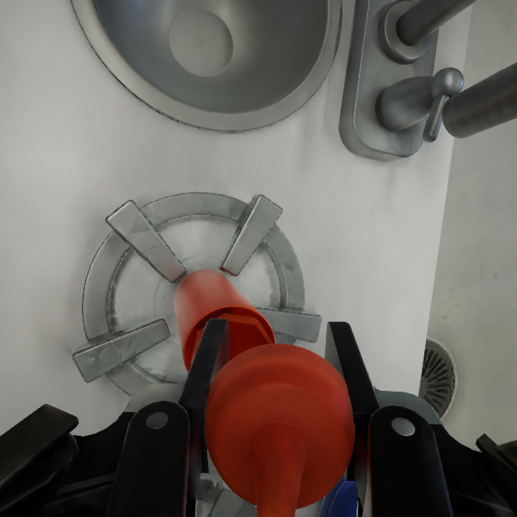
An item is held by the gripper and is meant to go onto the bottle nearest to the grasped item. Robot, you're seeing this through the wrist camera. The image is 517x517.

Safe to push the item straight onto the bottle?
Not yet. Tilt the item's rear end 20° right, pivoting on its leading end. Then guide it straight on.

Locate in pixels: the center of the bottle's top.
(235, 357)

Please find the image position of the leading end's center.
(278, 415)

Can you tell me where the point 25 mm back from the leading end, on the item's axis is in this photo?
(281, 490)

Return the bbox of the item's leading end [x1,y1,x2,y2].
[205, 342, 353, 486]

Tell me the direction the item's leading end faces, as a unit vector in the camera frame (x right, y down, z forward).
[0.05, -0.06, 1.00]

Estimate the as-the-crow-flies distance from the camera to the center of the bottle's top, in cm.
12.9 cm

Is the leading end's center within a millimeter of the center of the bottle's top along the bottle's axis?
no

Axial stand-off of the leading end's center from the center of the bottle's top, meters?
0.0404 m

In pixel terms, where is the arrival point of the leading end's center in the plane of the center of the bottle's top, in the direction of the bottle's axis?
(237, 358)
